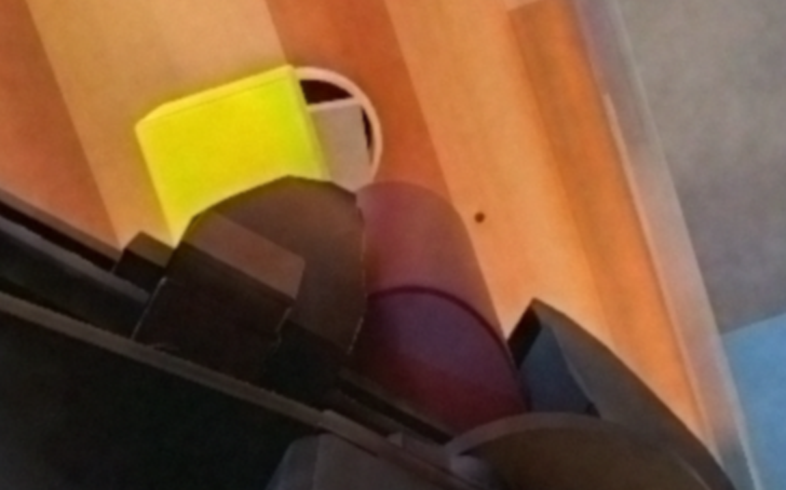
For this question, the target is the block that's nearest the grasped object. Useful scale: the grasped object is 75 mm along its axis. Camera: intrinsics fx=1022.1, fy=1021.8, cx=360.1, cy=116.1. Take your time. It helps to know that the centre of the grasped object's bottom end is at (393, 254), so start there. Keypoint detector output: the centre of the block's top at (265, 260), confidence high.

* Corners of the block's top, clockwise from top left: (130, 124), (291, 73), (393, 389), (239, 439)
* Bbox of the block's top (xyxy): [130, 73, 393, 439]
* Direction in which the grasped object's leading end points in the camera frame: [0.02, -0.13, 0.99]
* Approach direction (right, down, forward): [-0.05, -0.12, 0.99]
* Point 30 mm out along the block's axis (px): (256, 313)
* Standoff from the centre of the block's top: 2.9 mm
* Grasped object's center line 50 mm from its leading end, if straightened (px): (427, 355)
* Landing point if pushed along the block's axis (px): (392, 250)
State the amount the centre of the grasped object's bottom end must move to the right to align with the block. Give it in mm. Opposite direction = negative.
-22.4
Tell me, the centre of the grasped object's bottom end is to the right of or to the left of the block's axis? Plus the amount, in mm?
Right, 22.4 mm
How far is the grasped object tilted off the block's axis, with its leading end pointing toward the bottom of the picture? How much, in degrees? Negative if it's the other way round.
-1
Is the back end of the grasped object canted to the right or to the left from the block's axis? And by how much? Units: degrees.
Left, 4°
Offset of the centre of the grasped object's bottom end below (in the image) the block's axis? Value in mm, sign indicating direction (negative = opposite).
-1.5
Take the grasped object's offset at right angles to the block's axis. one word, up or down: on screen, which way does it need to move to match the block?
down
